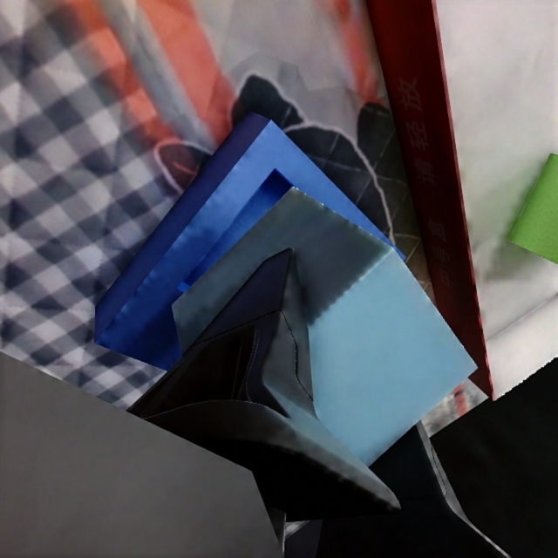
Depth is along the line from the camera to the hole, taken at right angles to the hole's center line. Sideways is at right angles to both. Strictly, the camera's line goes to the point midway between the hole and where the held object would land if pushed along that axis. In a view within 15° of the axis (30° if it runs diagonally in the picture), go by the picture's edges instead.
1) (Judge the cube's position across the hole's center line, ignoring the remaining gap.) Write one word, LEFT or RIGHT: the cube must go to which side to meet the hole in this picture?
RIGHT

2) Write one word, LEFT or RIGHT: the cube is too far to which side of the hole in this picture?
LEFT

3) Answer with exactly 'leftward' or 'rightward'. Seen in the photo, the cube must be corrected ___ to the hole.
rightward

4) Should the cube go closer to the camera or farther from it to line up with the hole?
Farther

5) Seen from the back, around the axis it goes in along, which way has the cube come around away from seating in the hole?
Clockwise

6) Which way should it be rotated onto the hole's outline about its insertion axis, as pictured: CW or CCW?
CCW

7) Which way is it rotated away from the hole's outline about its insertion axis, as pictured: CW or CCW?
CW

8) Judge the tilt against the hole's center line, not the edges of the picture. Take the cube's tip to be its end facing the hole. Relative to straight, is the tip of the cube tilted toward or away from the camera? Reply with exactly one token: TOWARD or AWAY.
AWAY

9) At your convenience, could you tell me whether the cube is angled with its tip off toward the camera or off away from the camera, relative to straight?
Away
